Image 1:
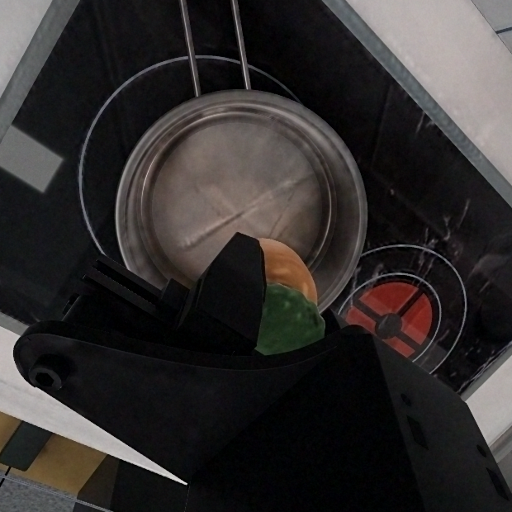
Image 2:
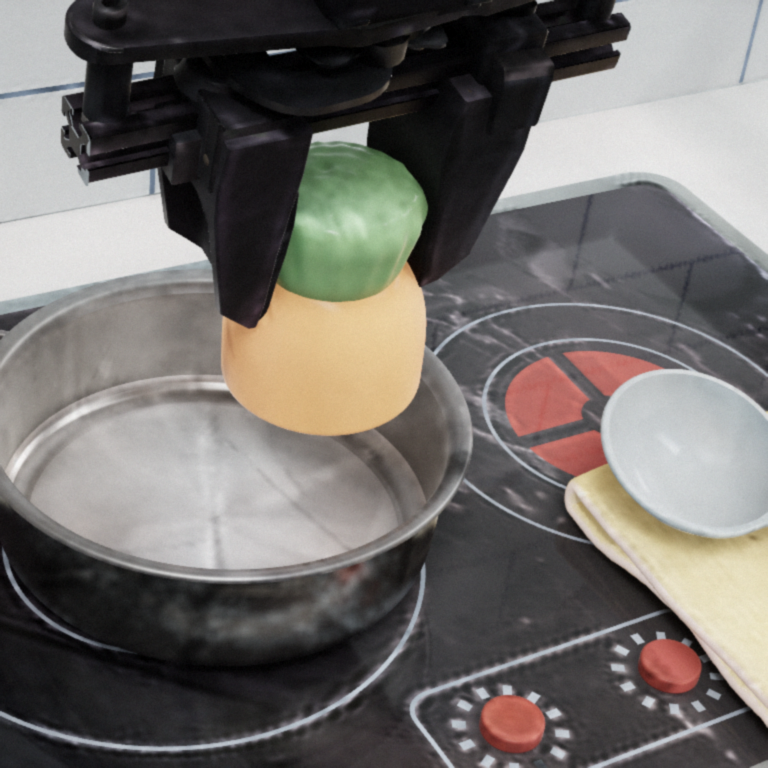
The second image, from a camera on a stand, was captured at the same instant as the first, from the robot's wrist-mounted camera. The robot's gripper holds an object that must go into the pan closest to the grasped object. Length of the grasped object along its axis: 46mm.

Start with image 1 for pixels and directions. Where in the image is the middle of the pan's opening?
(246, 230)
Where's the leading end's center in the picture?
(260, 287)
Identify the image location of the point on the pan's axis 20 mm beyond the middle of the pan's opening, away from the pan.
(252, 245)
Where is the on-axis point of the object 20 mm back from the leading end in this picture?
(266, 309)
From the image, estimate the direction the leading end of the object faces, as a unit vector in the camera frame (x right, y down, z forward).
[-0.13, -0.40, 0.91]
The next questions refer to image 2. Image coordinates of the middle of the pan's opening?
(223, 412)
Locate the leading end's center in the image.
(320, 372)
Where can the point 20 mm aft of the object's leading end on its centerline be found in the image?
(327, 286)
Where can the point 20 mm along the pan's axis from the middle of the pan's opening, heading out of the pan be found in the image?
(230, 328)
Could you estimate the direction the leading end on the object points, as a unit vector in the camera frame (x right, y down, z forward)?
[-0.08, 0.77, 0.63]
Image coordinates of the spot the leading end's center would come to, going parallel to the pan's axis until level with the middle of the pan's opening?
(313, 432)
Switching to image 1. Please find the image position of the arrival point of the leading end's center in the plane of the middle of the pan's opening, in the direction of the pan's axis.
(255, 273)
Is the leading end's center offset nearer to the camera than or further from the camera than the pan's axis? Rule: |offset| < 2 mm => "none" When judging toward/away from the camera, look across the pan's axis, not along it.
further
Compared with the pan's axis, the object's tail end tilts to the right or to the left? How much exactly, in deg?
left, 3 degrees
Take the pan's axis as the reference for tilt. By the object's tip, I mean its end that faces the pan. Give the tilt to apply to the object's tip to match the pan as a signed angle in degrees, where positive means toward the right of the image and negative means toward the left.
-3°
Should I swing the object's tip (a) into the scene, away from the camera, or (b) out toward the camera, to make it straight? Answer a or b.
b
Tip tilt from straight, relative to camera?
2° away from the camera.
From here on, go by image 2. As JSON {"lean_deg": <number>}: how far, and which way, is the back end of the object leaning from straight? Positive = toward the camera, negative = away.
{"lean_deg": 2}
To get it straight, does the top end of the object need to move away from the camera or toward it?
Away
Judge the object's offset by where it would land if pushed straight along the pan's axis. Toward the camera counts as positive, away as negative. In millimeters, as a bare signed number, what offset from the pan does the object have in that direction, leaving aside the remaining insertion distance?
3.3
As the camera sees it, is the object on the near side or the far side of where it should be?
the near side
